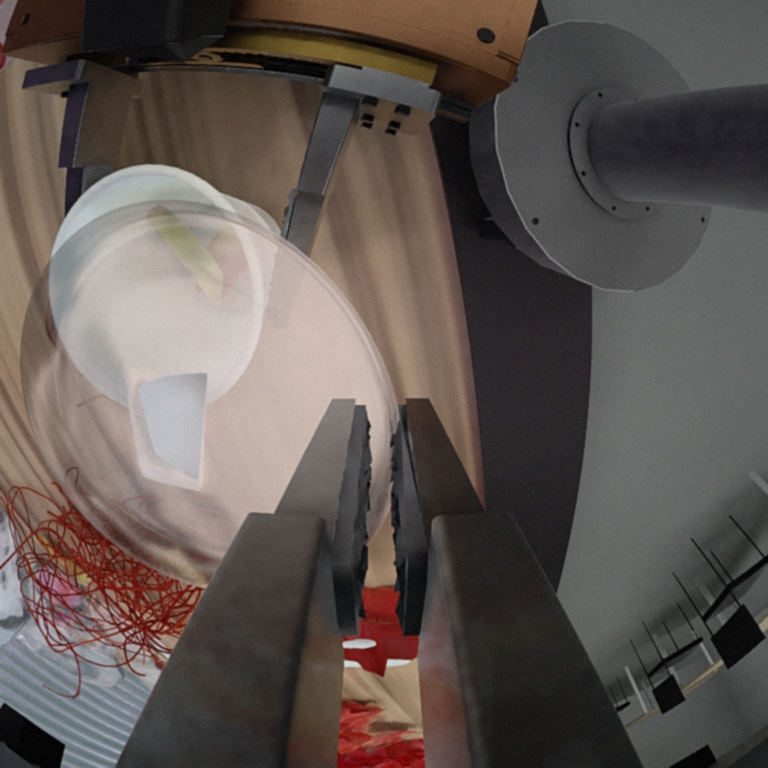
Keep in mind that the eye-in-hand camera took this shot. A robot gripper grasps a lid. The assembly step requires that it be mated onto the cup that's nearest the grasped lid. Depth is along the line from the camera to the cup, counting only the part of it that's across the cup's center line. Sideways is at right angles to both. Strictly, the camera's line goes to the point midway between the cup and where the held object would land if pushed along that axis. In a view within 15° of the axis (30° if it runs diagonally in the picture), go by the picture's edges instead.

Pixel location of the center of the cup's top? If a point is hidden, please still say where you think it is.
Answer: (138, 300)
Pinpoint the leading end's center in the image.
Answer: (190, 420)
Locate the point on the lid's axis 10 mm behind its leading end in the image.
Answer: (169, 443)
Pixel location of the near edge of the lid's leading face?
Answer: (351, 312)
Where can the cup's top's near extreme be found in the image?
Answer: (236, 213)
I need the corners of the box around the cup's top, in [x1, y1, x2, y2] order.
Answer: [47, 164, 262, 415]
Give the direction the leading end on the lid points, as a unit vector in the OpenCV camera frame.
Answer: [-0.01, -0.37, 0.93]
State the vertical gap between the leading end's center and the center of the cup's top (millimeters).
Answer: 21.2
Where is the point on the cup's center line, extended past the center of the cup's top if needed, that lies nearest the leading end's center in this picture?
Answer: (92, 326)
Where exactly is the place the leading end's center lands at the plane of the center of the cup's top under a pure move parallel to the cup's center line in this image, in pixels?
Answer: (218, 379)
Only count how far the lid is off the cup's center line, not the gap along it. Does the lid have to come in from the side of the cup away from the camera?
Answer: No
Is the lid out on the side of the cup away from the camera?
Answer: No
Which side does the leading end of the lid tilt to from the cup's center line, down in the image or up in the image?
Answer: Down
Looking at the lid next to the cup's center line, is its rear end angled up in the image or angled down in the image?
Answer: Up
